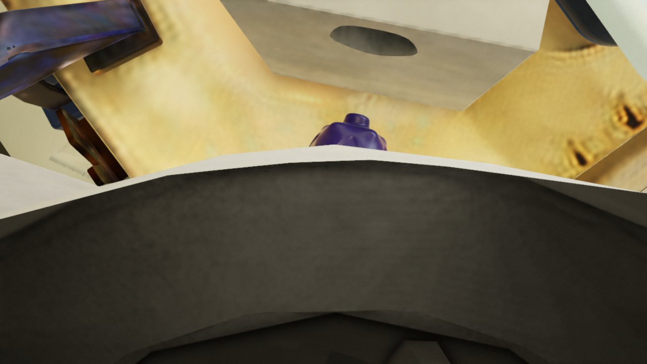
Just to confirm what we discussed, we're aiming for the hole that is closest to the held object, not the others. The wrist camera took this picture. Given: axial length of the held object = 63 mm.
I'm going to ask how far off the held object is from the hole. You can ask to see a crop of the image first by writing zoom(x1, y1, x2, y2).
zoom(260, 0, 470, 210)
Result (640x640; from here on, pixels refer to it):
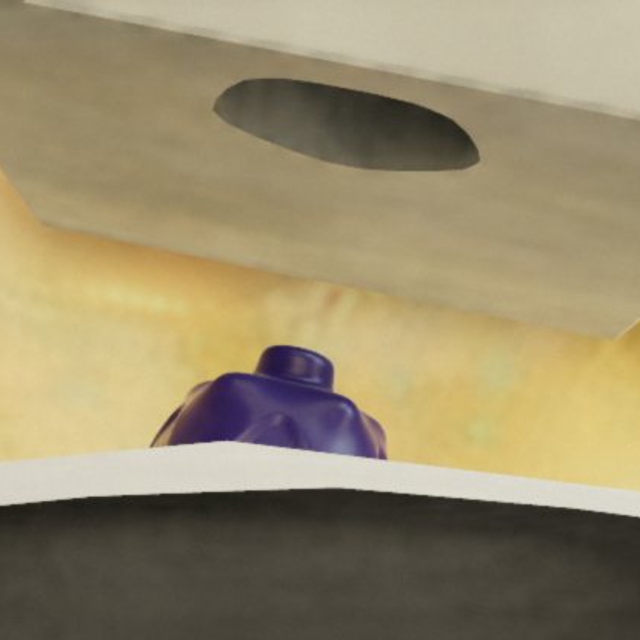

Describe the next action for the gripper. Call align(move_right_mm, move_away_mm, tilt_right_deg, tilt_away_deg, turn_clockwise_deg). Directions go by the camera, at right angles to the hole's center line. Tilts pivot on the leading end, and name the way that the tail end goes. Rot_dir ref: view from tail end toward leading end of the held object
align(-0.2, 1.9, 1, 3, 0)

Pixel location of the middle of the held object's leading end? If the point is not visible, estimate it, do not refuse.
(300, 349)

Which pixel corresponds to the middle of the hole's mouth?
(345, 129)

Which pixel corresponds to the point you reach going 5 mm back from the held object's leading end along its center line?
(288, 401)

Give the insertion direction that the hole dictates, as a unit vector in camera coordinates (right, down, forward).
[0.21, -0.98, 0.01]

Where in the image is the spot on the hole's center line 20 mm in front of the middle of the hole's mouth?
(301, 336)

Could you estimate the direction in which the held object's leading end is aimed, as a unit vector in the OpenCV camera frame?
[0.23, -0.97, 0.05]

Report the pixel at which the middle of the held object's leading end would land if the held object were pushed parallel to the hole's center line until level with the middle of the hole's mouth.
(349, 123)

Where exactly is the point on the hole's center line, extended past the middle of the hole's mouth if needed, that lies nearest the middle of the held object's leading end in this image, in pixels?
(298, 352)

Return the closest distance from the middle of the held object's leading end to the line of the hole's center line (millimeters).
1.9
